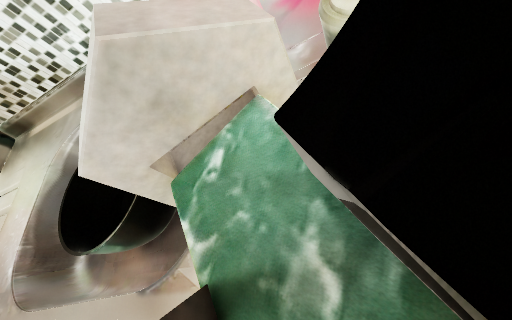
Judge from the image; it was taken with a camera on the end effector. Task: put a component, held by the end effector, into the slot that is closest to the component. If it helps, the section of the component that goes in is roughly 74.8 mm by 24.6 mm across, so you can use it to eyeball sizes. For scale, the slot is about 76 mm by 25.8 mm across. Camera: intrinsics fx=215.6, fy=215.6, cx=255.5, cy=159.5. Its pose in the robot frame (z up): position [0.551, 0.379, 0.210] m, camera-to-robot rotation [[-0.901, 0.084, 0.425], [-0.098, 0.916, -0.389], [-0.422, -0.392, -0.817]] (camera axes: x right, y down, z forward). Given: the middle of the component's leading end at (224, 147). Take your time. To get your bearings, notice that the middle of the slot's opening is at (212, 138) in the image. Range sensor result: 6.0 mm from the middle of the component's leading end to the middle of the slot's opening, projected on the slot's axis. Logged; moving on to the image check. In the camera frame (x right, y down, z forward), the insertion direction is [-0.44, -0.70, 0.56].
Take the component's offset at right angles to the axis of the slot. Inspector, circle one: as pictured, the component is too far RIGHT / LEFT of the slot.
Right
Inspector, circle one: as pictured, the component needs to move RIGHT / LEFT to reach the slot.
Left
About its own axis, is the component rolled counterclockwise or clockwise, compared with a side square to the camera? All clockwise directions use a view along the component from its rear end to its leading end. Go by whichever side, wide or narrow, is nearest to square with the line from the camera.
Counterclockwise
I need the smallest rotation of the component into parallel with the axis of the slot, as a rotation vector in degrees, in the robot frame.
[-5, -4, -5]
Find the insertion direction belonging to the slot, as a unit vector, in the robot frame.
[0.58, -0.82, 0.00]
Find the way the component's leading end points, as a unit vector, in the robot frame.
[0.64, -0.76, -0.11]
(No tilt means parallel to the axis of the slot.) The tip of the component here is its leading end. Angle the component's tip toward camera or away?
toward
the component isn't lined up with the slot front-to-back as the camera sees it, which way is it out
back, away from the camera
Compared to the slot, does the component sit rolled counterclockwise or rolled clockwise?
Counterclockwise
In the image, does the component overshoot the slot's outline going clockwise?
No.
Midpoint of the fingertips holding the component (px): (273, 244)
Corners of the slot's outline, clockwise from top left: (148, 166), (254, 84), (270, 112), (179, 181)
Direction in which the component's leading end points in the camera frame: [-0.46, -0.60, 0.66]
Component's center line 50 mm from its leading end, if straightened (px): (261, 216)
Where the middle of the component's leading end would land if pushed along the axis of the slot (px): (221, 141)
